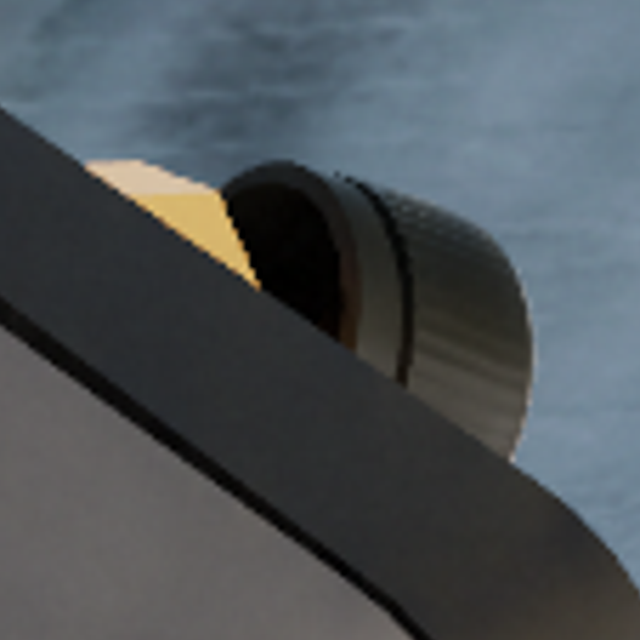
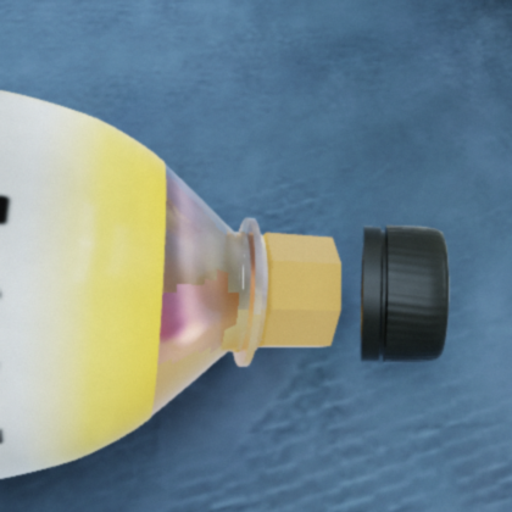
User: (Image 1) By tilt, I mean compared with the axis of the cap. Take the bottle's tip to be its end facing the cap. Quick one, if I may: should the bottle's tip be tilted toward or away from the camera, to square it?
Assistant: Toward
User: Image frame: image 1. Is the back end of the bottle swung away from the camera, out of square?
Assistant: No
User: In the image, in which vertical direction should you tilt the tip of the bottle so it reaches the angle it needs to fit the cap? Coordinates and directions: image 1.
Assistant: Down
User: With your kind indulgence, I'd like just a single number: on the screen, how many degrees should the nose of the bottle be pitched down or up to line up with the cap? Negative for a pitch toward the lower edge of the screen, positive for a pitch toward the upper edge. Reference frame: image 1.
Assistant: -15°
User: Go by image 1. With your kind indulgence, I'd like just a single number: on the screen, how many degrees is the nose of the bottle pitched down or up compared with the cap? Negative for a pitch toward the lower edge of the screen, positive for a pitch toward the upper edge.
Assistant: +15°
